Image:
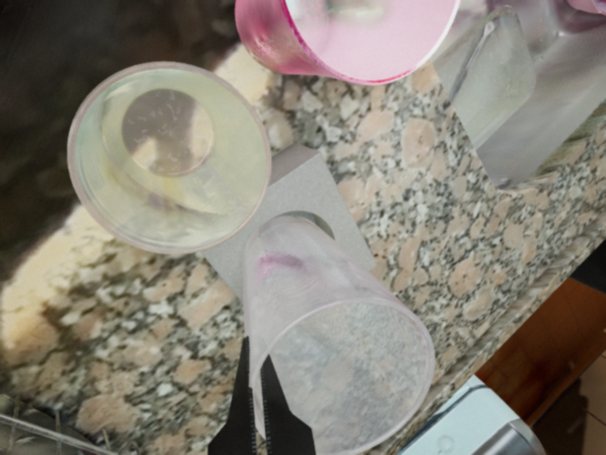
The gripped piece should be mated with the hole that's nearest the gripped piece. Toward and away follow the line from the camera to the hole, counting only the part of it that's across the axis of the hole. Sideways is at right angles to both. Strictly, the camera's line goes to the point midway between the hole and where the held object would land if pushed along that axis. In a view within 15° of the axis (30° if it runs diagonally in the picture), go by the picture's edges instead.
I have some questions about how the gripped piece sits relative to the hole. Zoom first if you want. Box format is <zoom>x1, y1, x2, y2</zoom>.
<zoom>160, 100, 460, 400</zoom>
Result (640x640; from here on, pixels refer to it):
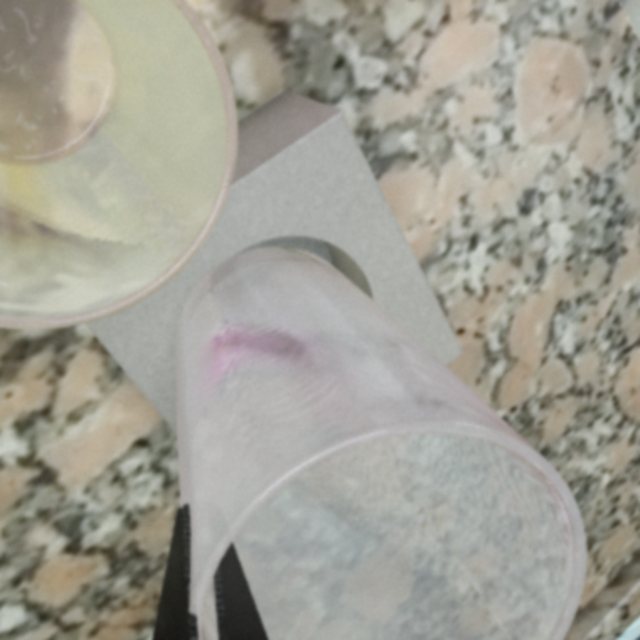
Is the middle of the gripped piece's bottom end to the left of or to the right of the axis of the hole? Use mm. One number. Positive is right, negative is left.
-3.8
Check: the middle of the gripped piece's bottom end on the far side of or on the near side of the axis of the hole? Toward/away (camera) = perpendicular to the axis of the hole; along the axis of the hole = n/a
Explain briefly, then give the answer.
Leading end at [269, 333], hole at [284, 331]
Gap along the axis ≈ 5.3 mm
Pushed straight in, it lands at [263, 326]
Its miss has a component of 16.7 px to the near side
Scale that way ≈ 2.81 px/mm
Offset = 16.7 / 2.81 = 5.9 mm
Answer: near side
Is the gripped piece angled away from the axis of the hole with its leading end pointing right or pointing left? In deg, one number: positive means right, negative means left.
5
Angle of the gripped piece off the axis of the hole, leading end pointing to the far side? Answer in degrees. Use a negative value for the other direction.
7
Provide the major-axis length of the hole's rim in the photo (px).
201
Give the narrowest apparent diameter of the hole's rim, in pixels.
170
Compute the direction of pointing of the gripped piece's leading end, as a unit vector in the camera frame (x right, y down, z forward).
[-0.23, -0.31, 0.92]
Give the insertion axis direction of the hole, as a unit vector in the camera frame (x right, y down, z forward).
[-0.36, -0.34, 0.87]
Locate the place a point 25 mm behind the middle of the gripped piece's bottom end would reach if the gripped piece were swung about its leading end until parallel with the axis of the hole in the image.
[299, 372]
